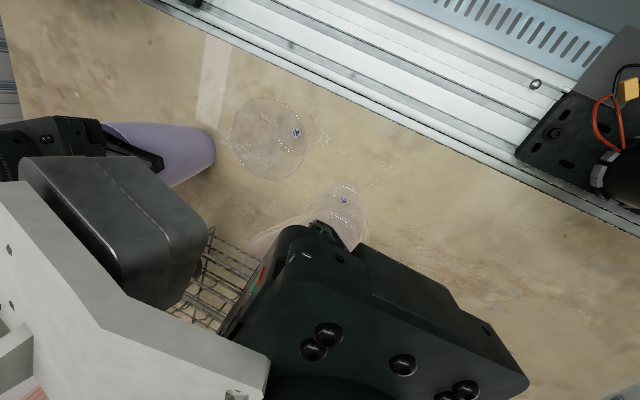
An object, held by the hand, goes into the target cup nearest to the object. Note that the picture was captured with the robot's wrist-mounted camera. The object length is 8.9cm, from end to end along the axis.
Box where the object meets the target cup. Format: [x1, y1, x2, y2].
[270, 150, 410, 290]
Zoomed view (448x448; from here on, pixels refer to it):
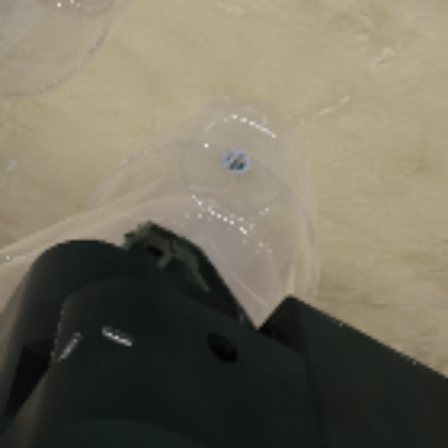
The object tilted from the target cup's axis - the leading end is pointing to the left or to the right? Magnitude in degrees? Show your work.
Leading end at (202, 268)
10 mm back along its center line: (192, 281)
If it were straight, that would be at (196, 284)
The difference has a component of 5.2 px to the left
At about 3.24 px/mm, that's 5.2 / 3.24 = 1.6 mm
Its back end leans asin(1.6 / 10) = 9° that way, so its leading end points to the right
Answer: 9 degrees right
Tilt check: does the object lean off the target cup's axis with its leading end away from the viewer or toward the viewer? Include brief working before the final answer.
If it were straight, the object would be seen about 33° from end-on
It's seen about 31° from end-on
Its back end leans 33 - 31 = 2° toward the viewer, so its leading end points away from the viewer
Answer: Away
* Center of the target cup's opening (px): (195, 256)
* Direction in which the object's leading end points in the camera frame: [0.38, -0.26, 0.89]
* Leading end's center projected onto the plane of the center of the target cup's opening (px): (210, 250)
